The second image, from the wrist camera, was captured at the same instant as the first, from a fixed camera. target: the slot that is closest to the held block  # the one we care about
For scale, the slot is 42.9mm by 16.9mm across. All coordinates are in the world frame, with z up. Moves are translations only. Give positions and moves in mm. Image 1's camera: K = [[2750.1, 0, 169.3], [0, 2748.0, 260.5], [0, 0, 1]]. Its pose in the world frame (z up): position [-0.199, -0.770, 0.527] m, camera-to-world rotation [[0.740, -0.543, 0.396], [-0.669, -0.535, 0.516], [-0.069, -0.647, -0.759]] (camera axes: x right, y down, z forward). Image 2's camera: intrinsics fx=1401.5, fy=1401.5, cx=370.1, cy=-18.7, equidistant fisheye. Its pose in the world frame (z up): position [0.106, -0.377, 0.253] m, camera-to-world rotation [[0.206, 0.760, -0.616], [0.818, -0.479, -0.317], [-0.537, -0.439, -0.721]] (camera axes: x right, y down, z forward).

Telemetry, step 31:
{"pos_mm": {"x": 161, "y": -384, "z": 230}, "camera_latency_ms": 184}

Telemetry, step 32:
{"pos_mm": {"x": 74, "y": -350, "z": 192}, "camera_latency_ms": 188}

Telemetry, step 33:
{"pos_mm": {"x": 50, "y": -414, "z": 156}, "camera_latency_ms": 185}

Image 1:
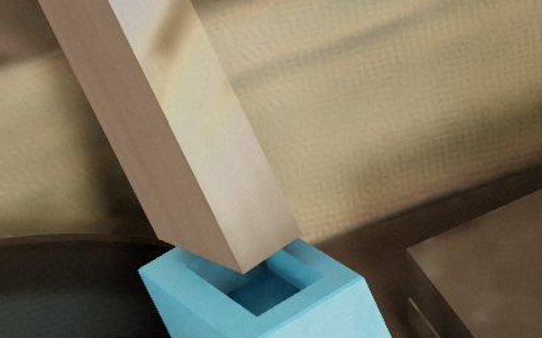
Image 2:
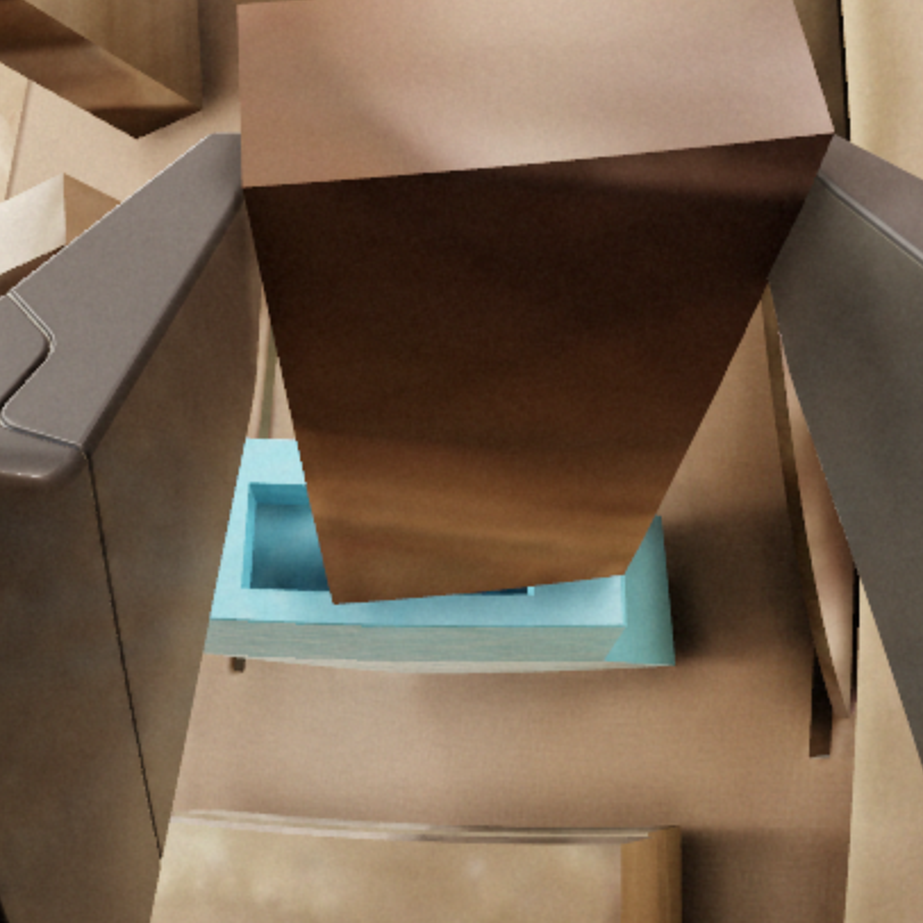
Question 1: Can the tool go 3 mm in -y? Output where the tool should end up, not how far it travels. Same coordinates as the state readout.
{"x": 50, "y": -417, "z": 156}

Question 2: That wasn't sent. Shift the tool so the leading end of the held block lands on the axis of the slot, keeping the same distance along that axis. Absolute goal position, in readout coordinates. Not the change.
{"x": 46, "y": -424, "z": 162}

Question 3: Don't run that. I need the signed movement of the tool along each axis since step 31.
{"x": -111, "y": -30, "z": -74}
